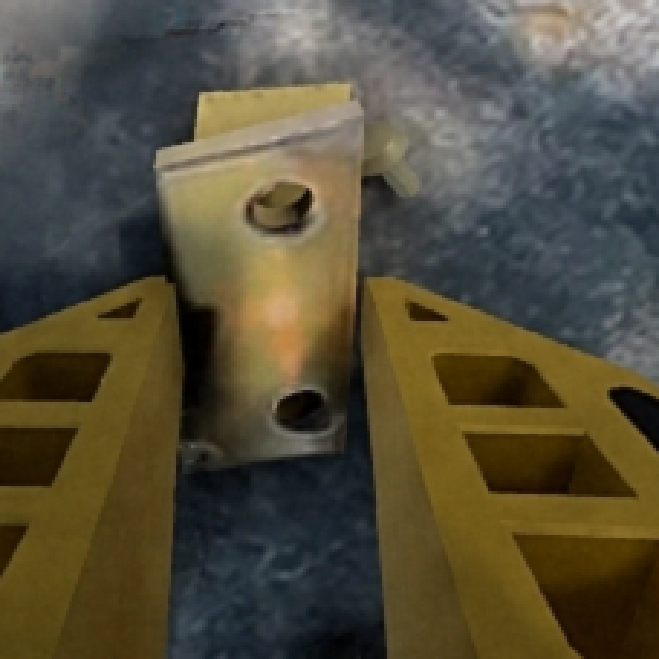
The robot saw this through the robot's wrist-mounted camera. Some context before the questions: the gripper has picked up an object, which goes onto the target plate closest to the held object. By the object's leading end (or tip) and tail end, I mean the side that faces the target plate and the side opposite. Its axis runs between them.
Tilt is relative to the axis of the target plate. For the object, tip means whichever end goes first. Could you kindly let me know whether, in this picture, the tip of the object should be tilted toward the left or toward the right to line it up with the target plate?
The tip should be tilted toward the left.

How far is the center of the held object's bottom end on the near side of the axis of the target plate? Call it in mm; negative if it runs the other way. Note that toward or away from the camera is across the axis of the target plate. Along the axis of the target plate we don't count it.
0

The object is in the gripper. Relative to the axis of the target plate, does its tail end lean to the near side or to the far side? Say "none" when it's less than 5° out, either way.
Far side
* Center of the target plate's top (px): [251, 269]
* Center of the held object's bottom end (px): [258, 304]
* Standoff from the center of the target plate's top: 15 mm
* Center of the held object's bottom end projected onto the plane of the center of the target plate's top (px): [251, 267]
